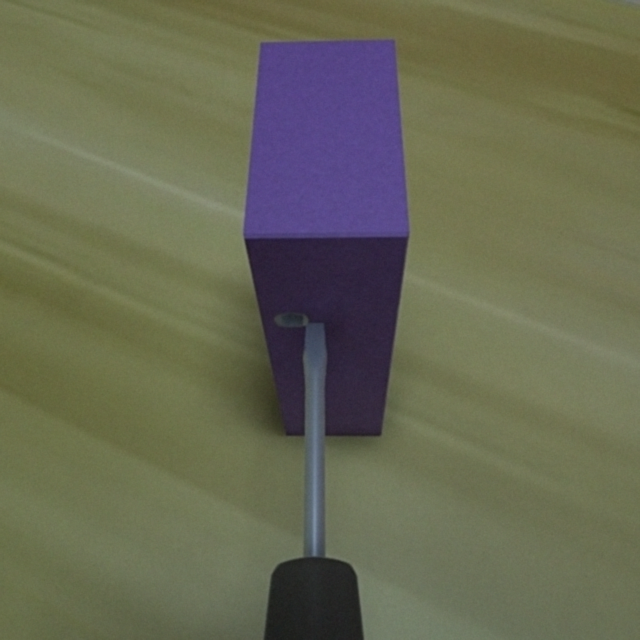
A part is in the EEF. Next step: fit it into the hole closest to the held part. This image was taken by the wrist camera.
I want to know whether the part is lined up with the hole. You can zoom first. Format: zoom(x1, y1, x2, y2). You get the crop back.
zoom(200, 270, 410, 480)
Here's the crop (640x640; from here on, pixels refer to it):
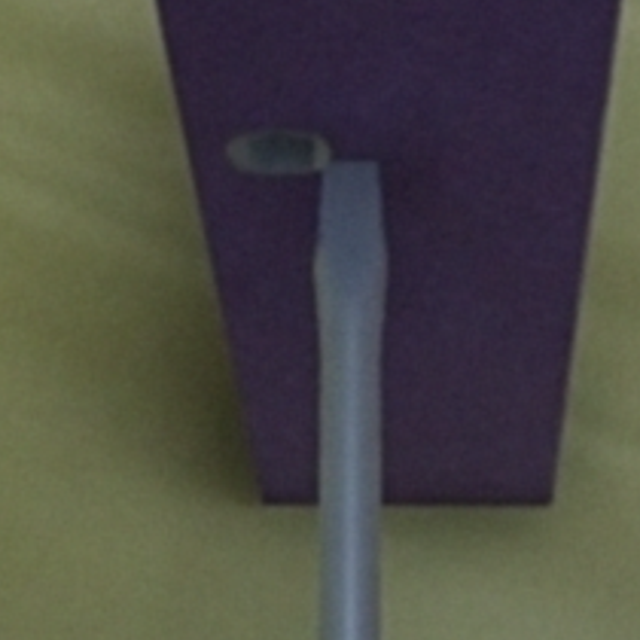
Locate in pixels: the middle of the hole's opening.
(278, 153)
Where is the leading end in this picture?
(351, 164)
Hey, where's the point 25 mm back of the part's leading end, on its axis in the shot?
(349, 524)
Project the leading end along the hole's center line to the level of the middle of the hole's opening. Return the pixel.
(351, 133)
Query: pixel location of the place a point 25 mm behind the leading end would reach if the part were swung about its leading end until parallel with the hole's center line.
(344, 543)
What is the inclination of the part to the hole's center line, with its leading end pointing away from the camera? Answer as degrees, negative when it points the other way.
6
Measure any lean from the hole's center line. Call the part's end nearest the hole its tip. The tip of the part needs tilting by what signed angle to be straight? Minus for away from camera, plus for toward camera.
+6°
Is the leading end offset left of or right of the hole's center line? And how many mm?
right, 5 mm
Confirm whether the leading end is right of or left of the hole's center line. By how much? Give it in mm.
right, 5 mm
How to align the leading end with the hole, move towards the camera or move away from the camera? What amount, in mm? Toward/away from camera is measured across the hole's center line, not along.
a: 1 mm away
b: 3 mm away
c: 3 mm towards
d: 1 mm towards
b
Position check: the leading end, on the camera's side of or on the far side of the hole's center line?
camera's side
